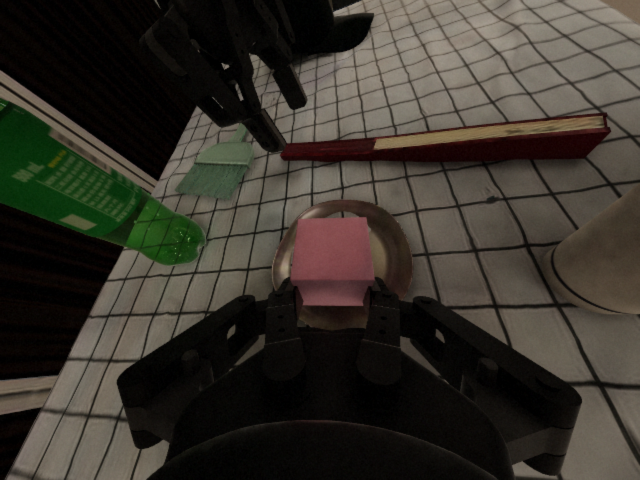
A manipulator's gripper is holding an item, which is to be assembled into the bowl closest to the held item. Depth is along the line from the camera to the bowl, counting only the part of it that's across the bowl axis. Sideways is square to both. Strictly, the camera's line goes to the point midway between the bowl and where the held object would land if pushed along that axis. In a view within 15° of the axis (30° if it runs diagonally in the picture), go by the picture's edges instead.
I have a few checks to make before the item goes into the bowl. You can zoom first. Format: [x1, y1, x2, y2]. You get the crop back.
[180, 160, 500, 480]
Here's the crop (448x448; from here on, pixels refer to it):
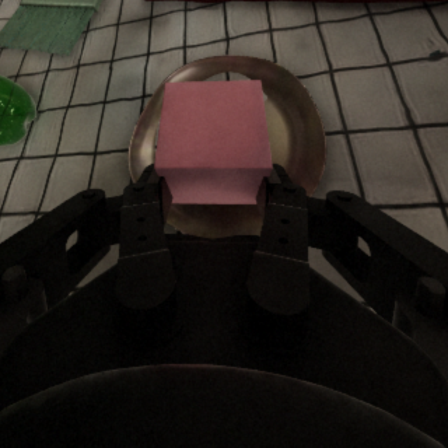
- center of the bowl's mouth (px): (217, 133)
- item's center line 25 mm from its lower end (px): (213, 144)
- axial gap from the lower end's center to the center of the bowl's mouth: 13.7 mm
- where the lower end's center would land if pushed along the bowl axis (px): (217, 169)

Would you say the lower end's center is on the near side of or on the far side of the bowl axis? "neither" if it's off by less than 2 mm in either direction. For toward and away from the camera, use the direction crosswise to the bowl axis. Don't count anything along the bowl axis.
near side

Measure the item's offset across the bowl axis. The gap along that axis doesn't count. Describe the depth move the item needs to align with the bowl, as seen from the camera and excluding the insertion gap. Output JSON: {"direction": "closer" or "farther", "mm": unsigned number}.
{"direction": "farther", "mm": 22.5}

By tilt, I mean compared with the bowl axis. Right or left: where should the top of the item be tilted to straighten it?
left

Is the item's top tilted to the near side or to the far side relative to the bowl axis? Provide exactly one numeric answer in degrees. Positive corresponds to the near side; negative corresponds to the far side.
-2
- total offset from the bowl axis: 25.6 mm
